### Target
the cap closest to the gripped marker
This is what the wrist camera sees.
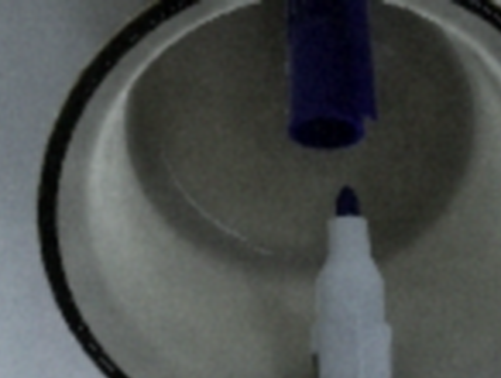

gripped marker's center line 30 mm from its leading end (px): (351, 334)
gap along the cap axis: 1.56 cm
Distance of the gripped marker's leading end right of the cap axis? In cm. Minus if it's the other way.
+0.38
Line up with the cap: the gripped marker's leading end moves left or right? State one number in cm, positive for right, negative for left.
-0.38
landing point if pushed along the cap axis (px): (344, 118)
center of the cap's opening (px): (325, 133)
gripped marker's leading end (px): (346, 185)
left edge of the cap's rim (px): (293, 133)
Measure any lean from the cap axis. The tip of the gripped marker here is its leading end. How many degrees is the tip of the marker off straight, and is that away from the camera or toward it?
7°, toward the camera
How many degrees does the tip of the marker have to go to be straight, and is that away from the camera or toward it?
7°, away from the camera
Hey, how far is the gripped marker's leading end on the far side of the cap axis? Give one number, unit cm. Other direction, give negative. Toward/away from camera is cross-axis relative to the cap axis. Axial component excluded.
-0.59
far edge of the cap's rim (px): (326, 148)
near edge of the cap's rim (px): (325, 117)
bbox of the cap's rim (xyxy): [293, 117, 358, 148]
